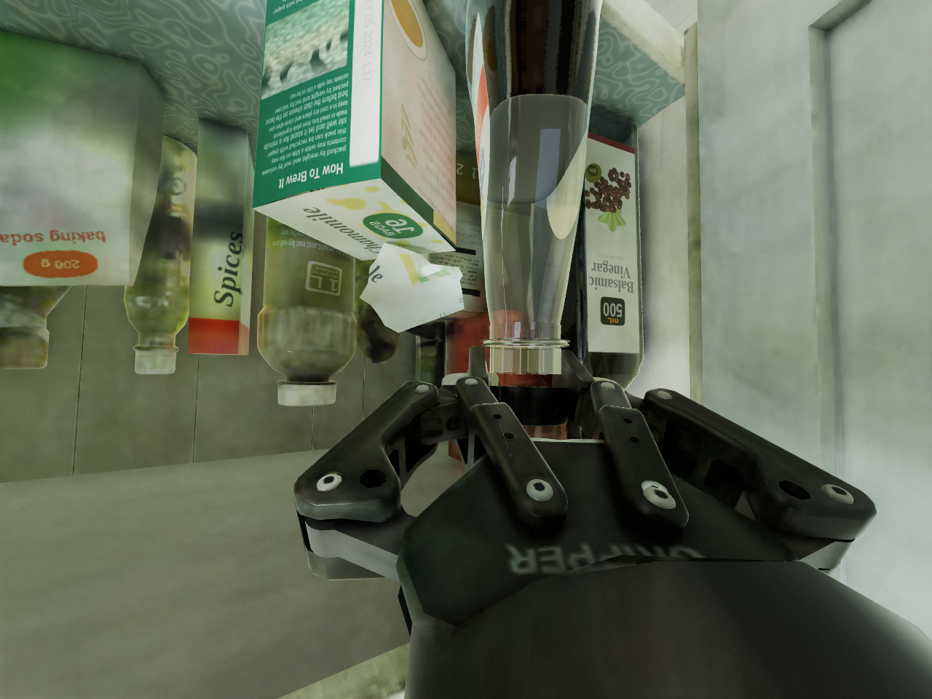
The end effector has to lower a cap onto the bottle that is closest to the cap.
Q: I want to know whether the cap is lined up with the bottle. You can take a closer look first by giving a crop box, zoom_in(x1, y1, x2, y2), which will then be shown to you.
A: zoom_in(440, 310, 590, 460)
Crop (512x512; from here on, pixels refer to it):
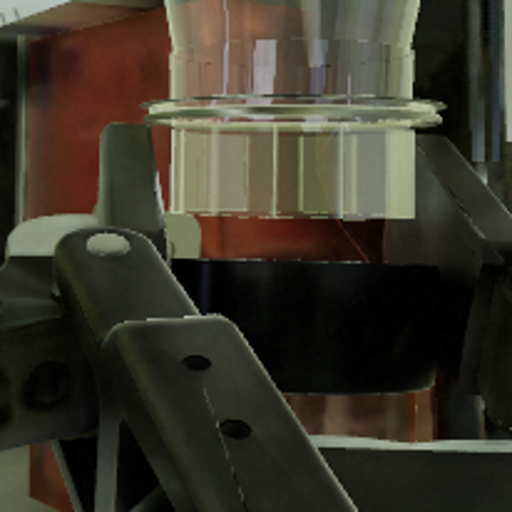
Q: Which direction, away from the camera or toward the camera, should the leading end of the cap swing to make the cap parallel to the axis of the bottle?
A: toward
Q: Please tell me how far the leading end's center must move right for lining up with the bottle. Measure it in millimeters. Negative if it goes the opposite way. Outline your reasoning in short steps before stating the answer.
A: Leading end at [284, 261], bottle at [288, 214]
Gap along the axis ≈ 6.3 mm
Pushed straight on, it lands at [285, 216]
Its miss has a component of 2.7 px left
Scale that way ≈ 7.17 px/mm
Offset = 2.7 / 7.17 = 0.4 mm
Answer: 0.4
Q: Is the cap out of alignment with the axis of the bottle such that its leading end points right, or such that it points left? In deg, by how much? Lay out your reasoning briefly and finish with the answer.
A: Leading end at [284, 261]
10 mm back along its center line: [284, 335]
If it were straight, that would be at [284, 334]
The difference has a component of 0.2 px right
At about 7.41 px/mm, that's 0.2 / 7.41 = 0.0 mm
Its tail end leans asin(0.0 / 10) = 0° that way
Answer: 0°
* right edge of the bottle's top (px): [411, 217]
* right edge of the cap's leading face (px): [438, 265]
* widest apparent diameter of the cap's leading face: 301 px
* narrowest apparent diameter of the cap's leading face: 5 px
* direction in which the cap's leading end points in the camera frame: [0.03, -0.99, 0.12]
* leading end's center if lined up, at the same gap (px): [287, 257]
